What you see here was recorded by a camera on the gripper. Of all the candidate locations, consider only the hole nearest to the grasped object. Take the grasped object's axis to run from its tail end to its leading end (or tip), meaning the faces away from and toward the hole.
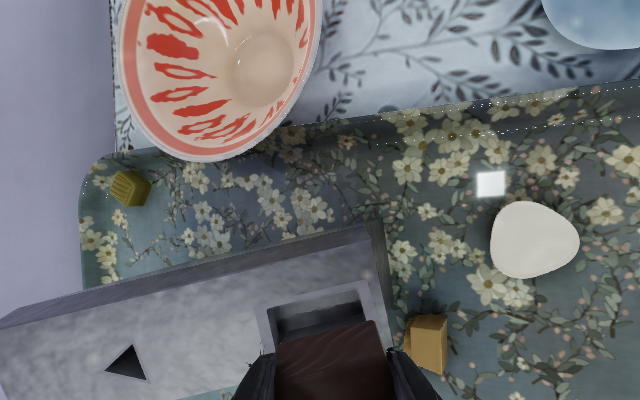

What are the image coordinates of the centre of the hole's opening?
[316, 319]

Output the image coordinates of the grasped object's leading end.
[331, 349]

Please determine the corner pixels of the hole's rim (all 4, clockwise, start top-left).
[263, 309], [359, 286], [369, 330], [276, 352]

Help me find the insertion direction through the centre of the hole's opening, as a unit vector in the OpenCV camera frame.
[-0.04, -0.19, 0.98]

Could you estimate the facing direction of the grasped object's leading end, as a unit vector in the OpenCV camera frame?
[0.02, -0.14, 0.99]

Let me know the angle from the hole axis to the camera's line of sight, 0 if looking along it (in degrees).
31.0°

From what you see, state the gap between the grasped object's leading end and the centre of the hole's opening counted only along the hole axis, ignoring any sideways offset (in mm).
23.4 mm

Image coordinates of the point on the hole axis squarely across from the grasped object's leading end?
[319, 359]

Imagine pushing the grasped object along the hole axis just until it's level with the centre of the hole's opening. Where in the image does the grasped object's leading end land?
[326, 311]

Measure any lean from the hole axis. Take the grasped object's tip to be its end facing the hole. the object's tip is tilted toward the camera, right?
no

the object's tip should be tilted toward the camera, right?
yes

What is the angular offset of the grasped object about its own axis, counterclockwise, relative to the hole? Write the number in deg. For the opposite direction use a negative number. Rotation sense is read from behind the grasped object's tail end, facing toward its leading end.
2.6

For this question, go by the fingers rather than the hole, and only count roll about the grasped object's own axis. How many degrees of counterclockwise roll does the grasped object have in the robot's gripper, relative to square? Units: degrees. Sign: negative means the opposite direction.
14.4

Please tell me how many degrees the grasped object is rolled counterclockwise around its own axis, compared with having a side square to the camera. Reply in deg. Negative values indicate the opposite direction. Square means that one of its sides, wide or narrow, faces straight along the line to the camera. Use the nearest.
14.2

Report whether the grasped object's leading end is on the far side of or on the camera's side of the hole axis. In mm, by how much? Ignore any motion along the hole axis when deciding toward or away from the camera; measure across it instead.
Camera's side, 3.0 mm

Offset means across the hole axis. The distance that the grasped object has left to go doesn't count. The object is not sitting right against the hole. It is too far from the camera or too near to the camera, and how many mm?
Too near to the camera, by 3.0 mm.

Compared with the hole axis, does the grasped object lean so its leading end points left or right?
Right

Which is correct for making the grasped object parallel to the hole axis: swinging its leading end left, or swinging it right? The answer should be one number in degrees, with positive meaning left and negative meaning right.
3.2

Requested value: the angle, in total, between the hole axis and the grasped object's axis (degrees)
4.7°
